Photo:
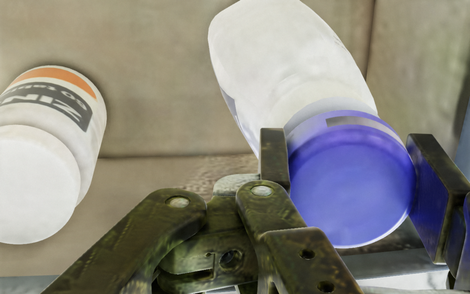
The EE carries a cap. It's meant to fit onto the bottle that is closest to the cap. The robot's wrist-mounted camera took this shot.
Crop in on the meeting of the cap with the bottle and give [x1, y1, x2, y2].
[200, 40, 440, 280]
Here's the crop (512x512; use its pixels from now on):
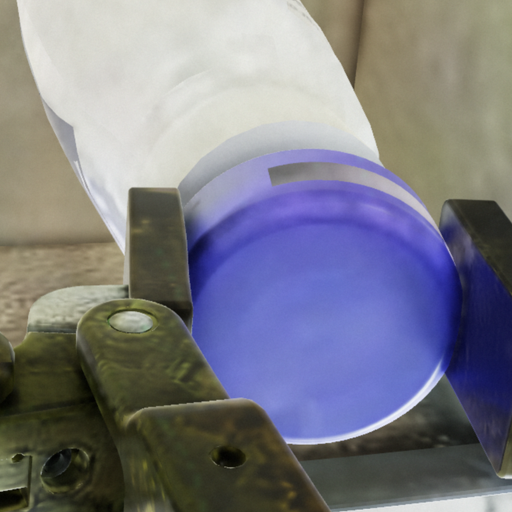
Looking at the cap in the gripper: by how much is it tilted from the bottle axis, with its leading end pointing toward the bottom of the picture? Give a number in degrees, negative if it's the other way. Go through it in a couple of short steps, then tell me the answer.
Leading end at x=297, y=270
10 mm back along its center line: x=307, y=305
If it were straight, that would be at x=319, y=300
The difference has a component of 4.6 px toward the bottom of the picture
At about 6.54 px/mm, that's 4.6 / 6.54 = 0.7 mm
Its tail end leans asin(0.7 / 10) = 4° that way, so its leading end points toward the top of the picture
=> -4
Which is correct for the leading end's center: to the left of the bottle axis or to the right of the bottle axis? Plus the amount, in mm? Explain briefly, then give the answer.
Leading end at x=297, y=270, bottle at x=281, y=235
Gap along the axis ≈ 5.9 mm
Pushed straight on, it lands at x=286, y=253
Its miss has a component of 5.8 px to the right
Scale that way ≈ 6.52 px/mm
Offset = 5.8 / 6.52 = 0.9 mm
=> 0.9 mm right
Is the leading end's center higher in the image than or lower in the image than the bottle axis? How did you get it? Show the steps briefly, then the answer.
Leading end at x=297, y=270, bottle at x=281, y=235
Gap along the axis ≈ 5.9 mm
Pushed straight on, it lands at x=286, y=253
Its miss has a component of 18.4 px toward the bottom of the picture
Scale that way ≈ 6.15 px/mm
Offset = 18.4 / 6.15 = 3.0 mm
=> lower
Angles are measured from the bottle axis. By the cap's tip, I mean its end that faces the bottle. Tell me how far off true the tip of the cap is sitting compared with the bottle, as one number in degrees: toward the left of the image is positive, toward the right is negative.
-9°
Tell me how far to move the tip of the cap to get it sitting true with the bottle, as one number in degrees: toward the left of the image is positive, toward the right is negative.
9°
